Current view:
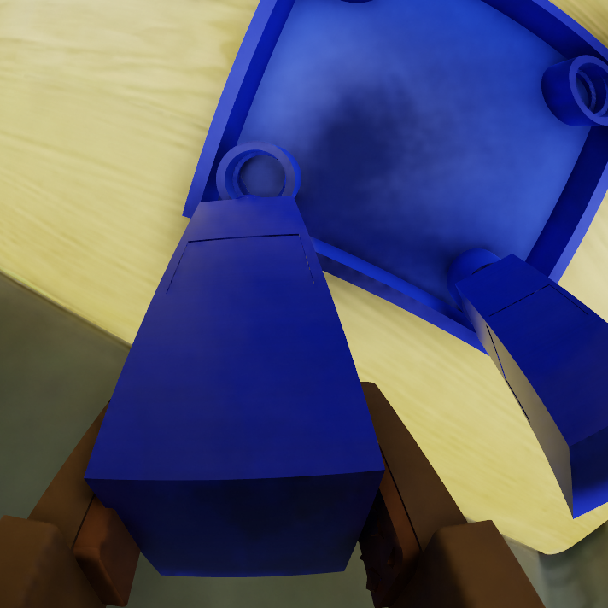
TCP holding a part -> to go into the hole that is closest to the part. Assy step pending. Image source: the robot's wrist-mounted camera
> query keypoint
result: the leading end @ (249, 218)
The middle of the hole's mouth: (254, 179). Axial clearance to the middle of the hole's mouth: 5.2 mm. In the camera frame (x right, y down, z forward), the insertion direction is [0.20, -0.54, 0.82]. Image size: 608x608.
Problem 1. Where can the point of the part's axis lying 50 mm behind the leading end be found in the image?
(247, 272)

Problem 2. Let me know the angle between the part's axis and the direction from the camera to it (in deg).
17°

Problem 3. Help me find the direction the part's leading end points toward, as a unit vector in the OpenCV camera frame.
[-0.01, -0.67, 0.74]

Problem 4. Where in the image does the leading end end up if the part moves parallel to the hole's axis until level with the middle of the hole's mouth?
(252, 216)

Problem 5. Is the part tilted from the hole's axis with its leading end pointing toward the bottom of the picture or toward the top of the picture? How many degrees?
Up, 9°

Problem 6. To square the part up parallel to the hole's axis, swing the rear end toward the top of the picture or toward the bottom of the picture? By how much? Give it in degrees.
Up, 9°

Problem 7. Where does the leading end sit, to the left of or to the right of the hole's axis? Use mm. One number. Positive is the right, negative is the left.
-0.9

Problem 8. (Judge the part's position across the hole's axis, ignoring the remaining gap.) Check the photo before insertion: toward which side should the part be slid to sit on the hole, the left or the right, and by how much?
The right, 0.9 mm

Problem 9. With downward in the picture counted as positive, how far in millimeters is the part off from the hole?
+15.3 mm
